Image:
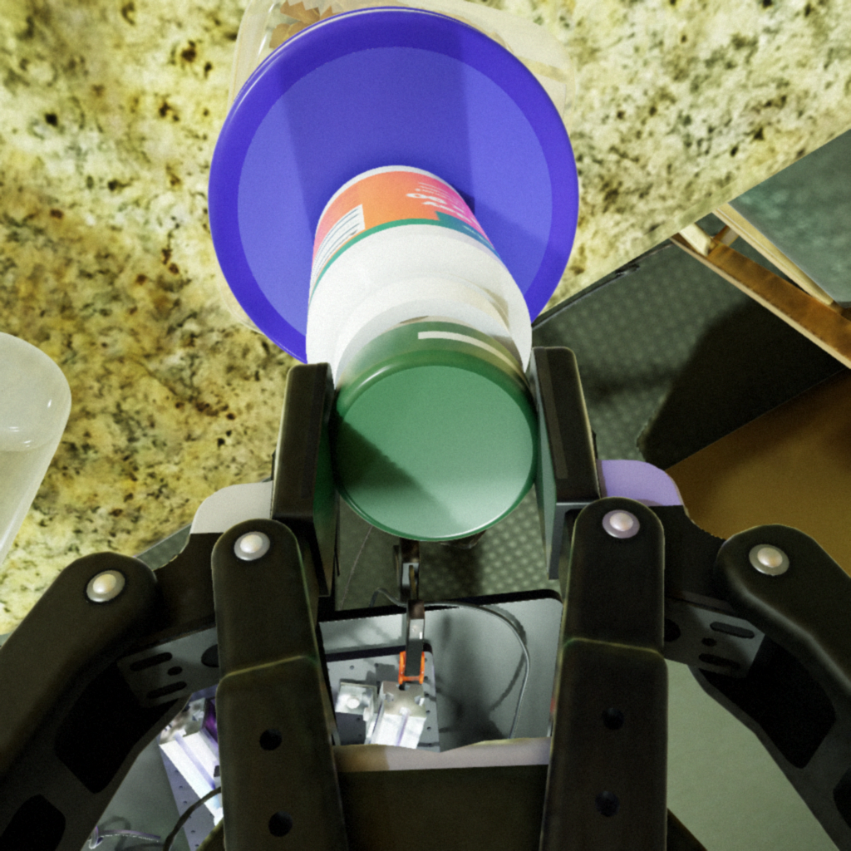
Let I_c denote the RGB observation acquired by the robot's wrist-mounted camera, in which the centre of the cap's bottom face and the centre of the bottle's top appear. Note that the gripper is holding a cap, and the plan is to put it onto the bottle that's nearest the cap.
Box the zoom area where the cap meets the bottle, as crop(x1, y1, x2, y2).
crop(240, 160, 620, 540)
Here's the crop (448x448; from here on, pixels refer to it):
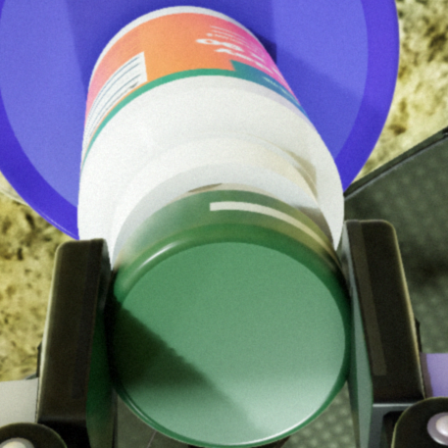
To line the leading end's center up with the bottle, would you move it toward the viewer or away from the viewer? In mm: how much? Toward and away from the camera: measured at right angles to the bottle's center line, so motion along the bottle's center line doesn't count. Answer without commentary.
1.7 mm toward
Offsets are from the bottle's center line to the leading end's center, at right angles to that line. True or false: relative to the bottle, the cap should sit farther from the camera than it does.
False
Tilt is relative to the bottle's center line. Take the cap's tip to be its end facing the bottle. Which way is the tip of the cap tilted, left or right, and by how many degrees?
Right, 5 degrees
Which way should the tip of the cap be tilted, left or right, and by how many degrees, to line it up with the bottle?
Left, 5 degrees
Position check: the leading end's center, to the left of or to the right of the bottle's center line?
Left
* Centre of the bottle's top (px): (224, 270)
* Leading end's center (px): (227, 301)
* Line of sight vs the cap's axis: 27 degrees
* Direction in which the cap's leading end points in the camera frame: [-0.01, -0.47, 0.88]
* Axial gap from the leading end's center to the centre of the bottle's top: 7.6 mm
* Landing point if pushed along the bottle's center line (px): (222, 280)
